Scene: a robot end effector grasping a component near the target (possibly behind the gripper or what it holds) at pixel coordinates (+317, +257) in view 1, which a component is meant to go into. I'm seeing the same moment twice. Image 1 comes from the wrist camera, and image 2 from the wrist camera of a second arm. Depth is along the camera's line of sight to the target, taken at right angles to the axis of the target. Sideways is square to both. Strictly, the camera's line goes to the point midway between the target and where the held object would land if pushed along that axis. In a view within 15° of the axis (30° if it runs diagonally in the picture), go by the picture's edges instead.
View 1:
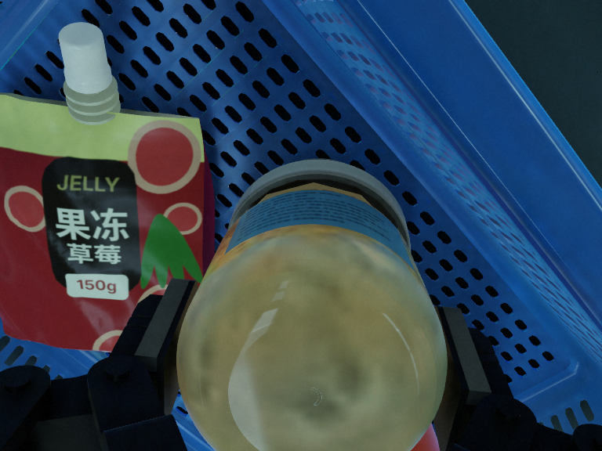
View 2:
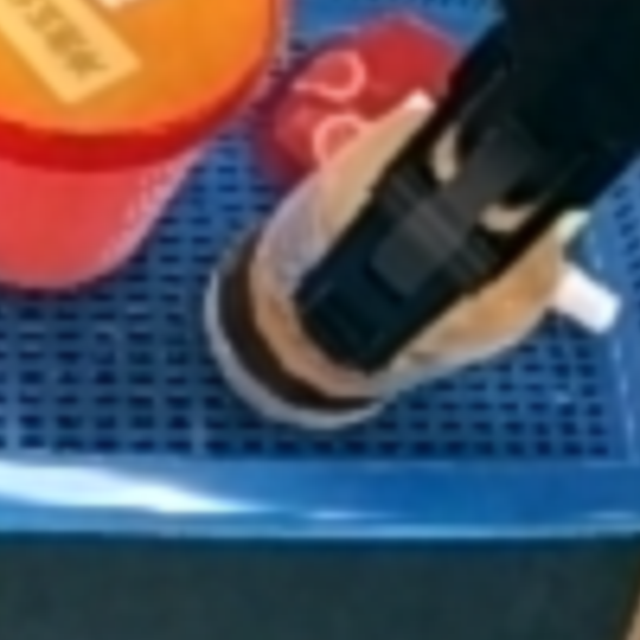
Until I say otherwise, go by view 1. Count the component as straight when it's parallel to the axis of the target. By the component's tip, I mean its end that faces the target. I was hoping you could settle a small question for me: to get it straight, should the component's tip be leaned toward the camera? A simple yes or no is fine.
Yes
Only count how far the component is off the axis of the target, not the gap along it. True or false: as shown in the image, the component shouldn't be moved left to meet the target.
True
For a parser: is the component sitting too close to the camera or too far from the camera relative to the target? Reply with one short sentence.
It is too close to the camera.
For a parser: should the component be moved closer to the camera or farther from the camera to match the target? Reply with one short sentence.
It should be moved farther from the camera.
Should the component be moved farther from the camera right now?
Yes
